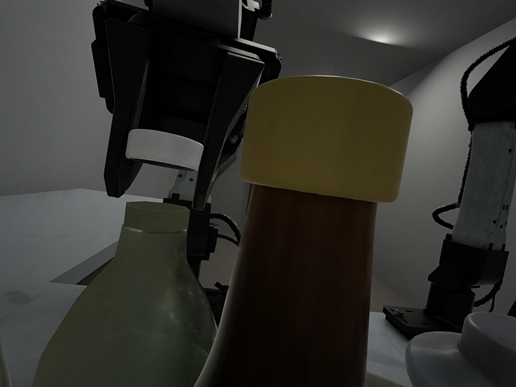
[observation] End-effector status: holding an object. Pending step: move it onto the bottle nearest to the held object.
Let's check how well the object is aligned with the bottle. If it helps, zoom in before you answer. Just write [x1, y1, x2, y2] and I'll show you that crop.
[100, 140, 230, 270]
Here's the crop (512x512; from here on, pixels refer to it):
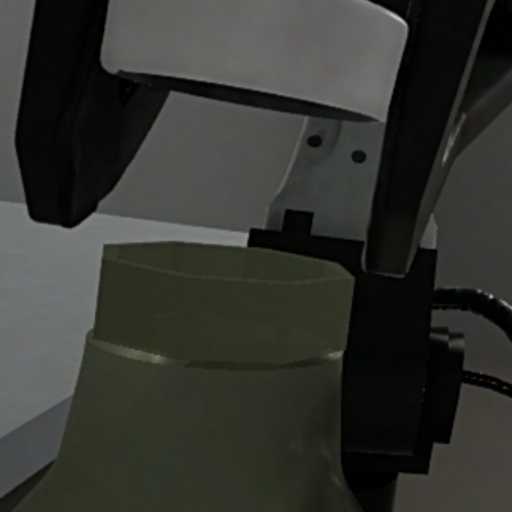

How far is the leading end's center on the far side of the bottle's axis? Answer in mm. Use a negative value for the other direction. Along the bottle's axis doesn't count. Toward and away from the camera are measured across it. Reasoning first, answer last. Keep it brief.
Leading end at x=252, y=100, bottle at x=230, y=260
Gap along the axis ≈ 17.0 mm
Pushed straight on, it lands at x=233, y=252
Its miss has a component of 8.3 px farther from the camera
Scale that way ≈ 1.35 px/mm
Offset = 8.3 / 1.35 = 6.1 mm
Answer: +6.1

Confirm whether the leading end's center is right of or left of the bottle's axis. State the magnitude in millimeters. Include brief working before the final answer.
Leading end at x=252, y=100, bottle at x=230, y=260
Gap along the axis ≈ 17.0 mm
Pushed straight on, it lands at x=233, y=252
Its miss has a component of 2.5 px right
Scale that way ≈ 9.84 px/mm
Offset = 2.5 / 9.84 = 0.3 mm
Answer: 0.3 mm right

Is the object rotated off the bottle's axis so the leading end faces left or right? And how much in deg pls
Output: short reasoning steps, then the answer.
Leading end at x=252, y=100
10 mm back along its center line: x=267, y=10
If it were straight, that would be at x=263, y=9
The difference has a component of 4.1 px right
At about 9.69 px/mm, that's 4.1 / 9.69 = 0.4 mm
Its tail end leans asin(0.4 / 10) = 2° that way, so its leading end points left
Answer: 2 degrees left

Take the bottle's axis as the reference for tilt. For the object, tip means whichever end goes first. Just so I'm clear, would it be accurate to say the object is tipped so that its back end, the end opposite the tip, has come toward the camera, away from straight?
No

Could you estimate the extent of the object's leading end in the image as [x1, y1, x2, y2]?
[98, 68, 393, 126]

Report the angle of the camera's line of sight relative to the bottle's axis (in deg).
81

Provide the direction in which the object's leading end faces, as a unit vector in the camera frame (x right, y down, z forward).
[-0.16, 0.99, -0.02]

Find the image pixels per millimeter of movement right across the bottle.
10.1

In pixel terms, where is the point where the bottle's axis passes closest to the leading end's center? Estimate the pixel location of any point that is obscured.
x=250, y=99
